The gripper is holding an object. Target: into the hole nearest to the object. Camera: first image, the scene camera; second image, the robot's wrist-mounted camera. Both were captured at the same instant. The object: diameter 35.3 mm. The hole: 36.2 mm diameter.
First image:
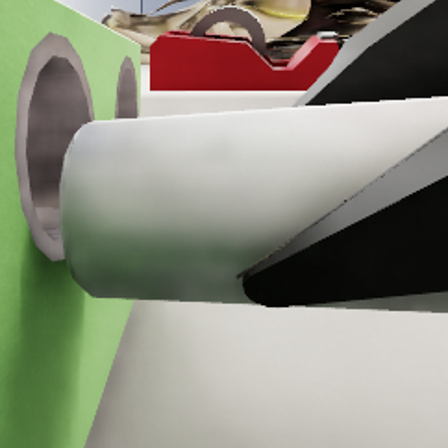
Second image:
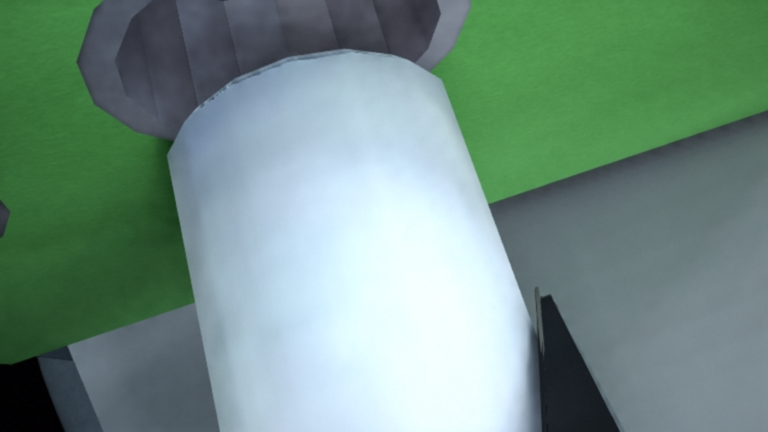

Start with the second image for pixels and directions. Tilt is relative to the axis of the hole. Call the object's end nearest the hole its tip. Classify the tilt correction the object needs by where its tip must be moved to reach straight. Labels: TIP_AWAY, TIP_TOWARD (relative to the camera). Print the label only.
TIP_TOWARD
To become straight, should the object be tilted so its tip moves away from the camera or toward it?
It should be tilted so its tip moves toward the camera.
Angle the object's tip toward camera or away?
toward
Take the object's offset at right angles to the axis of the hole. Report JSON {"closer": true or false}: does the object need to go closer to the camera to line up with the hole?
{"closer": true}
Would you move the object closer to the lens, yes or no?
Yes
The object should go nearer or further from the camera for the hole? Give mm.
Nearer, 11.4 mm.
